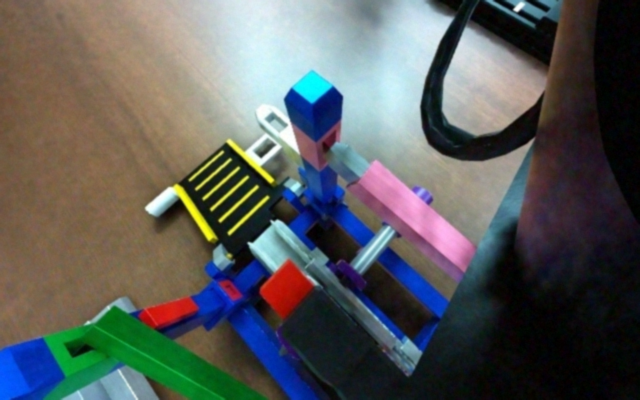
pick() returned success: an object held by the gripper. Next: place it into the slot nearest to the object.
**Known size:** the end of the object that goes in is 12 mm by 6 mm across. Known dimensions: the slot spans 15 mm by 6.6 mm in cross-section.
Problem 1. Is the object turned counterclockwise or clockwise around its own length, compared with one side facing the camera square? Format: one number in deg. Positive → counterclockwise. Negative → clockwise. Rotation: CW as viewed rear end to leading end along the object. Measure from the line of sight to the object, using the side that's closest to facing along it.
-20

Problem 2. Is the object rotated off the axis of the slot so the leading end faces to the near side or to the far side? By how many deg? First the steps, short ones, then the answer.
If it were straight, the object would be seen about 71° from end-on
It's seen about 89° from end-on
Its rear end leans 89 - 71 = 18° to the far side, so its leading end points to the near side
=> 18° to the near side

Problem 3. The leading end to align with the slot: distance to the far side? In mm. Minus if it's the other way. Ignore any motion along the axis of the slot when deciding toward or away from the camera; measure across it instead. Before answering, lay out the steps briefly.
Leading end at [329, 149], slot at [329, 148]
Gap along the axis ≈ 2.2 mm
Pushed straight in, it lands at [324, 145]
Its miss has a component of 5.2 px to the near side
Scale that way ≈ 0.98 px/mm
Offset = 5.2 / 0.98 = 5.3 mm
=> 5.3
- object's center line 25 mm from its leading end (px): [384, 195]
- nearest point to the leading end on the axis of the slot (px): [333, 151]
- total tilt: 18°
